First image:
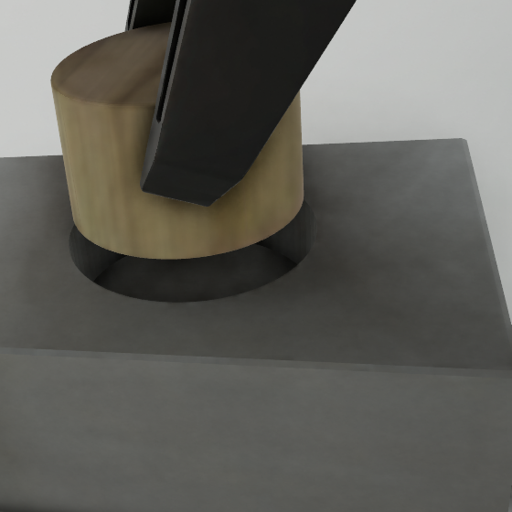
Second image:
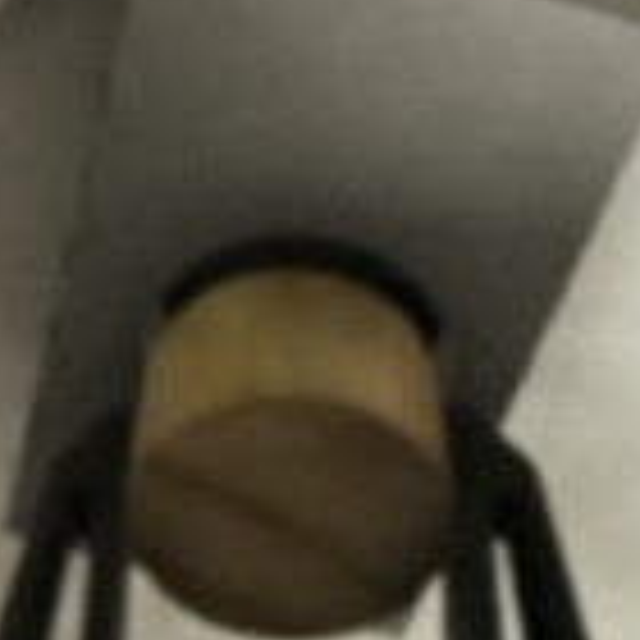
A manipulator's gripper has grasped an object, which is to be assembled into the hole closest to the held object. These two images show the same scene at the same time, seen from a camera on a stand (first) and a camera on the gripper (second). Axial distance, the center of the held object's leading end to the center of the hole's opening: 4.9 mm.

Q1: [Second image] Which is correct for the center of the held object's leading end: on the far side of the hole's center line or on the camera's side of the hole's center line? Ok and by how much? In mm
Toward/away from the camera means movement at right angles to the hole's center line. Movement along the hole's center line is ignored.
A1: Camera's side, 0.1 mm

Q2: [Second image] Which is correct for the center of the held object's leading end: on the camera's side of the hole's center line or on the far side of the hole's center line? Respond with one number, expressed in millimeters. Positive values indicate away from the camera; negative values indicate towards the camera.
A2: -0.1

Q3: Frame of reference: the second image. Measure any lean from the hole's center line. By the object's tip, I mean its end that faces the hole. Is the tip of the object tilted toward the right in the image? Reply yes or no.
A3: no

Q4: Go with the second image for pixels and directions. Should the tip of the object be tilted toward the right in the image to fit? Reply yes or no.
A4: yes

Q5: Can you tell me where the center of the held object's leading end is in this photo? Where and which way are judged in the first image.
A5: [184, 202]

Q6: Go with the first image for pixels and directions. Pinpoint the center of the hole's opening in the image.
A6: [187, 229]

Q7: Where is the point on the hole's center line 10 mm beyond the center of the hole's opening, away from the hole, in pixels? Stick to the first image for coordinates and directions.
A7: [181, 169]

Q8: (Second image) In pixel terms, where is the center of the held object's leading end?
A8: [289, 390]

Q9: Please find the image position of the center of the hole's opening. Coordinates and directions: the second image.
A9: [295, 365]

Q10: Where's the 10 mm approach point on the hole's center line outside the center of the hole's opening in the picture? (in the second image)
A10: [290, 420]

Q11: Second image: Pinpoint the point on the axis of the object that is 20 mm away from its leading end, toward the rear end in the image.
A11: [288, 517]

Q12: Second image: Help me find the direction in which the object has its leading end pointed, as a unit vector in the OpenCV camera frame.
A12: [0.07, -0.50, 0.87]

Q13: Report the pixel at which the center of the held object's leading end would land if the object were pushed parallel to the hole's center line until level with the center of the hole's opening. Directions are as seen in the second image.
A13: [291, 364]

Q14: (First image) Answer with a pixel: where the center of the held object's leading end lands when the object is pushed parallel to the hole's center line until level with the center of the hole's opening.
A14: [187, 231]
